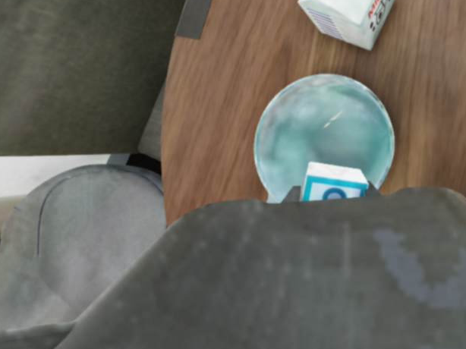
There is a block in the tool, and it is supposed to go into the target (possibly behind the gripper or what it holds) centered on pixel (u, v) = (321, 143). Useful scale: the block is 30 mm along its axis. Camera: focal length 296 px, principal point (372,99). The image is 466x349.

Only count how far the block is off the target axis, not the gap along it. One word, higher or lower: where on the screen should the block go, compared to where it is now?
higher
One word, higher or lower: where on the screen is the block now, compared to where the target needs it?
lower
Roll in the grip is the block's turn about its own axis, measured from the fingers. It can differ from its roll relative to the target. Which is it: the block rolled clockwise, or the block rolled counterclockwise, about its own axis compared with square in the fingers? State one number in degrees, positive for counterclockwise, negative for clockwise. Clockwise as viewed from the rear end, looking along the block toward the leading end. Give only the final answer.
-12
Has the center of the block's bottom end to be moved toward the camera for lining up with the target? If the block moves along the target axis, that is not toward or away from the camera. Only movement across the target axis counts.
no
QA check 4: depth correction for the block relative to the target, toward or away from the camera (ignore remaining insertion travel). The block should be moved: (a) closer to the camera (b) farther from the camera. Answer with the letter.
b
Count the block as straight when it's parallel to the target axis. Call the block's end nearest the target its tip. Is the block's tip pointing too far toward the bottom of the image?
No
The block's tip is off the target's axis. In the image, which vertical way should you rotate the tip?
Down
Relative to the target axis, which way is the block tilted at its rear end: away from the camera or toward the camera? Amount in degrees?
toward, 17°
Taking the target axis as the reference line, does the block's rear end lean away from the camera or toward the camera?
toward
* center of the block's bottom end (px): (330,191)
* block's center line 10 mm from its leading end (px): (331,197)
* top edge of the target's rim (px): (313,76)
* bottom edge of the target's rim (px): (329,216)
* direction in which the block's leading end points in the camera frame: [-0.17, 0.01, 0.99]
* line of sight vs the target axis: 19°
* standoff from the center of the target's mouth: 12.3 mm
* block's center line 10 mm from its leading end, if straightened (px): (325,194)
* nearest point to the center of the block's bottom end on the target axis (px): (314,142)
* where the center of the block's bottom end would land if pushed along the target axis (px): (336,188)
